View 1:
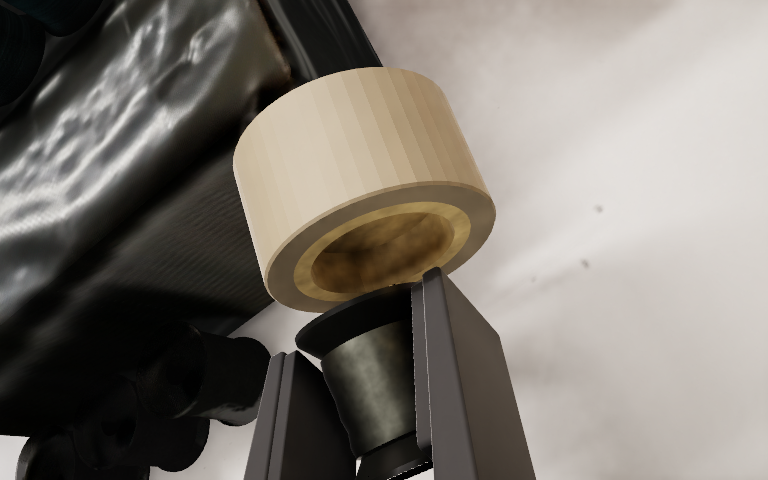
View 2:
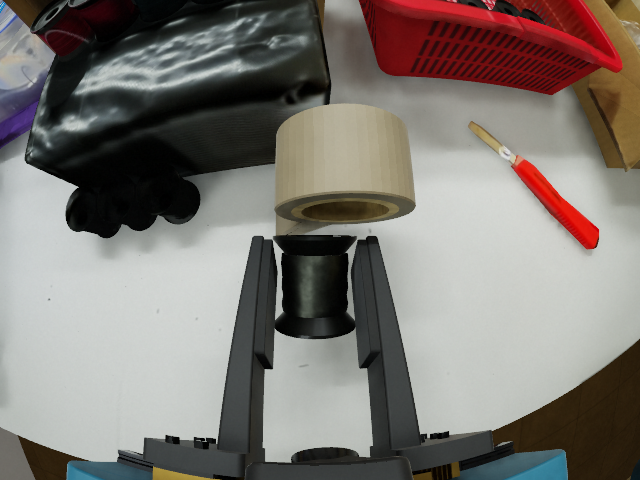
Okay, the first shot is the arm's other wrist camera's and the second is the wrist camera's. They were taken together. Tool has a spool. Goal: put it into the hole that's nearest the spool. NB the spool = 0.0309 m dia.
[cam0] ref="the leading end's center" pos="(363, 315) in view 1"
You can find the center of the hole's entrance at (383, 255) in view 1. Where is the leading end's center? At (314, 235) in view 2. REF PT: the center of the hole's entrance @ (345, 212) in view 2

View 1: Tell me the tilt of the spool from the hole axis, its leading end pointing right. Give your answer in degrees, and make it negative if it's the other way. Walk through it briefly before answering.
Leading end at (363, 315)
30 mm back along its center line: (417, 448)
If it were straight, that would be at (407, 448)
The difference has a component of 8.7 px right
At about 5.01 px/mm, that's 8.7 / 5.01 = 1.7 mm
Its rear end leans asin(1.7 / 30) = 3° that way, so its leading end points left
So: -3

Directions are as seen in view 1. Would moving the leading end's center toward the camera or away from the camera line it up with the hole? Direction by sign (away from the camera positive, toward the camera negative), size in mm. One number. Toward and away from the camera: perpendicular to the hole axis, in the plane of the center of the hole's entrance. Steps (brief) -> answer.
View 1: leading end at (363, 315), hole at (383, 255)
View 2: leading end at (314, 235), hole at (345, 212)
Let g be the gap along the axis, d the offset away from view 1's camera, and s the offset to the right in view 1
s ≈ -8.2 mm
In view 1 it looks 10.6 mm out along the axis: 0.9 g + 0.44 d + 0.01 s = 10.6
In view 2 it looks -11.4 mm across the axis (right is positive): -0.54 d + 0.84 s = -11.4
Solving: g = 7.8 mm, d = 8.4 mm
So: -8.4

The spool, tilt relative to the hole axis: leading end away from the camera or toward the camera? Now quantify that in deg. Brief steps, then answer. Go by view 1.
Leading end at (363, 315)
30 mm back along its center line: (417, 448)
If it were straight, that would be at (407, 448)
The difference has a component of 5.1 px away from the camera
At about 1.15 px/mm, that's 5.1 / 1.15 = 4.4 mm
Its rear end leans asin(4.4 / 30) = 8° that way, so its leading end points toward the camera
So: Toward, 8°

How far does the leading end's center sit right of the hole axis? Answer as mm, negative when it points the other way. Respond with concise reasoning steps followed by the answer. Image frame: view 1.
Leading end at (363, 315), hole at (383, 255)
Gap along the axis ≈ 7.8 mm
Pushed straight in, it lands at (352, 283)
Its miss has a component of 38.4 px left
Scale that way ≈ 4.67 px/mm
Offset = 38.4 / 4.67 = 8.2 mm
So: -8.2
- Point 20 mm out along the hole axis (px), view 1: (414, 340)
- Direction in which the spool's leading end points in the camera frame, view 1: [-0.37, -0.87, 0.31]
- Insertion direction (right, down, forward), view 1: [-0.30, -0.84, 0.45]
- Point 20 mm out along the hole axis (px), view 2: (346, 268)
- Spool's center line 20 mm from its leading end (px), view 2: (314, 289)
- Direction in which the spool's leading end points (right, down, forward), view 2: [0.00, -1.00, -0.03]
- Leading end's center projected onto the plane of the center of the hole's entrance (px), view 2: (314, 214)

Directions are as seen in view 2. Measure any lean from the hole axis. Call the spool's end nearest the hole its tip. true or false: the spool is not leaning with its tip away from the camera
true

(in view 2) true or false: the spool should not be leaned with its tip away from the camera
false
